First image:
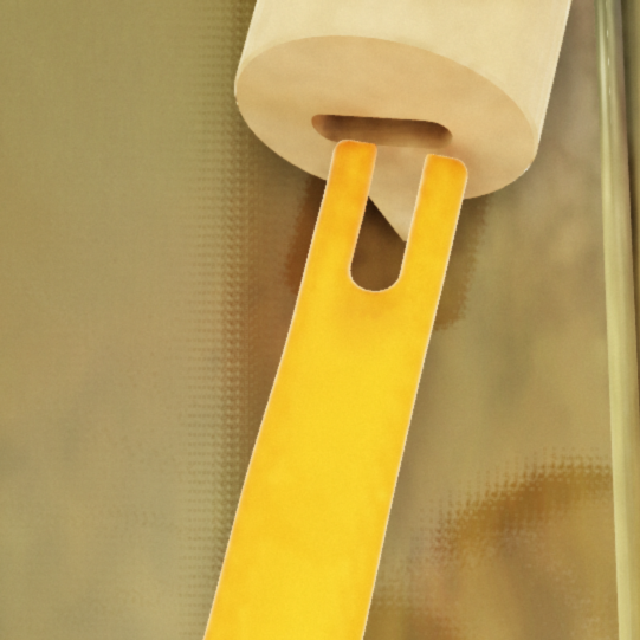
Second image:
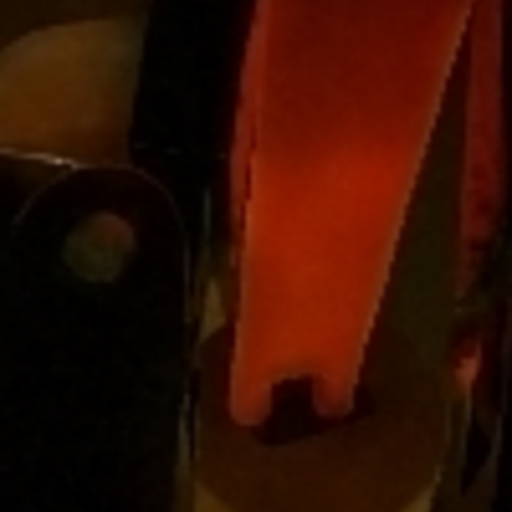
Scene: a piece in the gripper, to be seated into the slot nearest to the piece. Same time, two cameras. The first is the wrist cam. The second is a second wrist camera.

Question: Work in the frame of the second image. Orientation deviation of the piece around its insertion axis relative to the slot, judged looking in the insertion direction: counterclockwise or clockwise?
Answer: clockwise
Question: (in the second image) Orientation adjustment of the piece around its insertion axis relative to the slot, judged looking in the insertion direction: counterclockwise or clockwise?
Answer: counterclockwise
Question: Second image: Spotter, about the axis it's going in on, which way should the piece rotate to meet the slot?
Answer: Counterclockwise
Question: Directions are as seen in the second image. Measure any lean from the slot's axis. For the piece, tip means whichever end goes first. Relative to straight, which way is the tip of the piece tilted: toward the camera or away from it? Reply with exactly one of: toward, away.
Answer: away
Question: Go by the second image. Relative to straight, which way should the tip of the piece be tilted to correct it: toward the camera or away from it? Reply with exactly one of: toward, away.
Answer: toward
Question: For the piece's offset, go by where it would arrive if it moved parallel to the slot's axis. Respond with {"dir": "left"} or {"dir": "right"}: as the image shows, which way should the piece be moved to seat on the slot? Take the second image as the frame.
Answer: {"dir": "right"}
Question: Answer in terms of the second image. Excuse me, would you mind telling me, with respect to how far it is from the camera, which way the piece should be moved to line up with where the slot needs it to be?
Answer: Farther from the camera
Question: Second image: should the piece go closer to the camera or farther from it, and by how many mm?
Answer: farther from the camera, 0.6 mm
